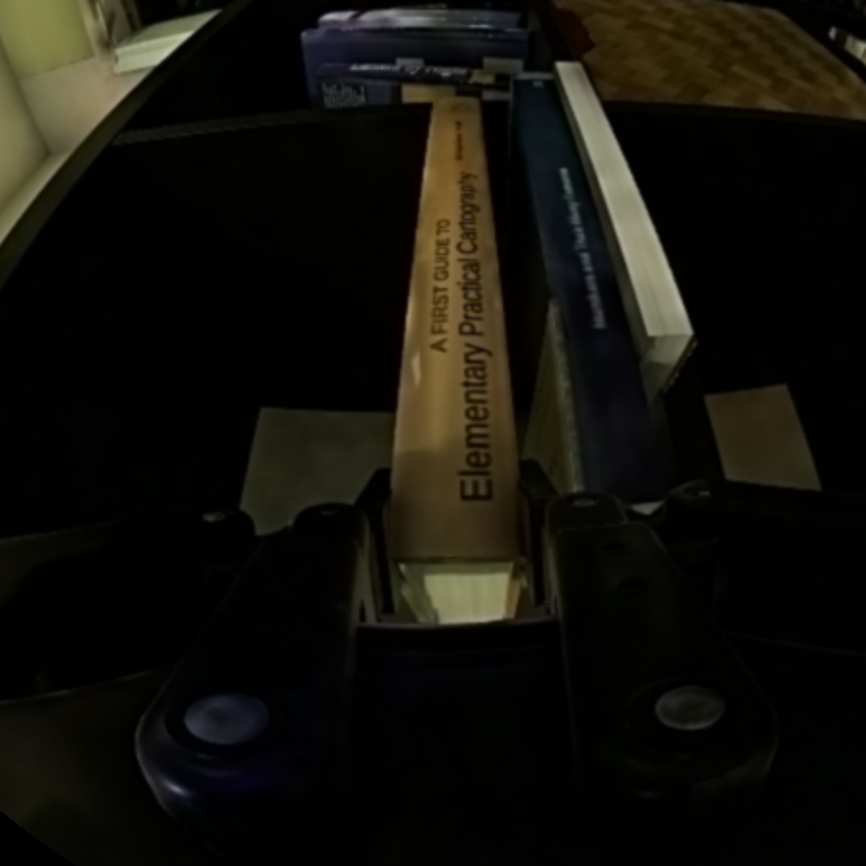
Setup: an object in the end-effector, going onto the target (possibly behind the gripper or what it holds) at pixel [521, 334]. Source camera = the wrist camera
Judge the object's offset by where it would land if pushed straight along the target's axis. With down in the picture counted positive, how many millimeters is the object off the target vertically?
12.7 mm
